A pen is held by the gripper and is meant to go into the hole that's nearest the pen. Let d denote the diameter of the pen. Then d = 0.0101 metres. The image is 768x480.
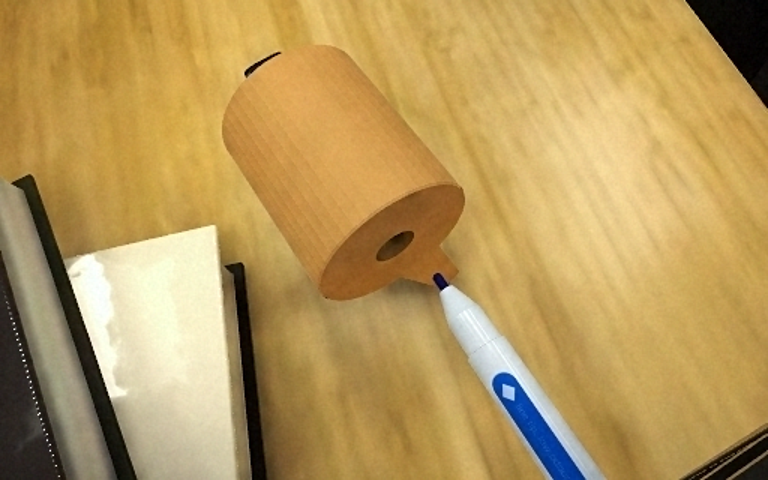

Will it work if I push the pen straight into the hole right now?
Not yet. Tilt the pen's rear end 3 deg to the right and 3 deg away from the viewer, pivoting on its leading end. Move the pen 3.8 mm to the left and 1.7 mm toward the viewer. Then guide it straight in.

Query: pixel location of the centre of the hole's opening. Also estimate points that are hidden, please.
(395, 246)

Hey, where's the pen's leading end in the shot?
(435, 274)

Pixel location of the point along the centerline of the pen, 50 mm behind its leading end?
(562, 460)

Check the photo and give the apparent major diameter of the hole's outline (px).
46 px

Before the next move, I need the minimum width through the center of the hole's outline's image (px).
17 px

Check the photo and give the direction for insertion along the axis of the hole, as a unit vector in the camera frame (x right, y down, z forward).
[-0.55, -0.74, 0.39]

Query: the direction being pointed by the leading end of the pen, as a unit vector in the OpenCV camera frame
[-0.49, -0.75, 0.44]

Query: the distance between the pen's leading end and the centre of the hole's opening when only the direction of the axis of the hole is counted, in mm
11.7 mm

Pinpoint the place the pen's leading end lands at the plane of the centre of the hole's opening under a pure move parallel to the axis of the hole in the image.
(408, 239)
